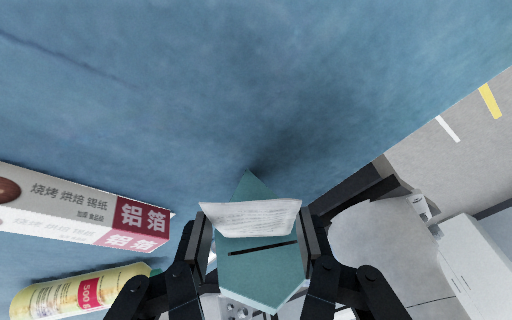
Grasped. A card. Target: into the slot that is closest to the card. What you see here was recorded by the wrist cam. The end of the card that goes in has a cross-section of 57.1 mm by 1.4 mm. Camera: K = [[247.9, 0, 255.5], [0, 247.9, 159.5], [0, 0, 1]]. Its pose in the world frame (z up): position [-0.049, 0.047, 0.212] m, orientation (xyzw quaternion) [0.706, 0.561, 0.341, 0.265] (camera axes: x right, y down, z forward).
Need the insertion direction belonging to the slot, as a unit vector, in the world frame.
[0.99, -0.15, 0.00]

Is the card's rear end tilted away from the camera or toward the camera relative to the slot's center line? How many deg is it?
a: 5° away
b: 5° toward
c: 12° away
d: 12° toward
d

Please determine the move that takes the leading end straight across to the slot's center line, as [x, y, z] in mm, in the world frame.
[0.7, 4.5, 6.6]

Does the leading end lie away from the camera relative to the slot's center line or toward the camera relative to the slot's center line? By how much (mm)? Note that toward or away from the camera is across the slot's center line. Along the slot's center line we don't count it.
5.3 mm away

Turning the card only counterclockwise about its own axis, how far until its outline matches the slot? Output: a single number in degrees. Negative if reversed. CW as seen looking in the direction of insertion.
9

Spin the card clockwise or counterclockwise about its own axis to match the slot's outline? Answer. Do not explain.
Counterclockwise

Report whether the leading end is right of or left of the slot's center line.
Left

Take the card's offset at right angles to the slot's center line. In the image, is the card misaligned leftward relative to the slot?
Yes

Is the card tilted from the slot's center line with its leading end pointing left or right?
Right

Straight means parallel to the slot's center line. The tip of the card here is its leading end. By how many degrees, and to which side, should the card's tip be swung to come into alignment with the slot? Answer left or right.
2 degrees, left

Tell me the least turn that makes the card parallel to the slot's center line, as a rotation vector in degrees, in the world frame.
[-2, -11, -5]

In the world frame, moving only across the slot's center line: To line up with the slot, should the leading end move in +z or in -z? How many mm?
6.6 mm +z

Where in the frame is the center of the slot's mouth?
(263, 248)

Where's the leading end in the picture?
(257, 236)

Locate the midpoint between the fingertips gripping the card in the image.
(253, 221)

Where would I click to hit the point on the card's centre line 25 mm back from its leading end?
(255, 230)

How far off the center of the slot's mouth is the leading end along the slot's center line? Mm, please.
13.2 mm

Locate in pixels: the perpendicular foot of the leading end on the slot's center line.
(263, 242)

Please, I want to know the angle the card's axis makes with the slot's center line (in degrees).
12
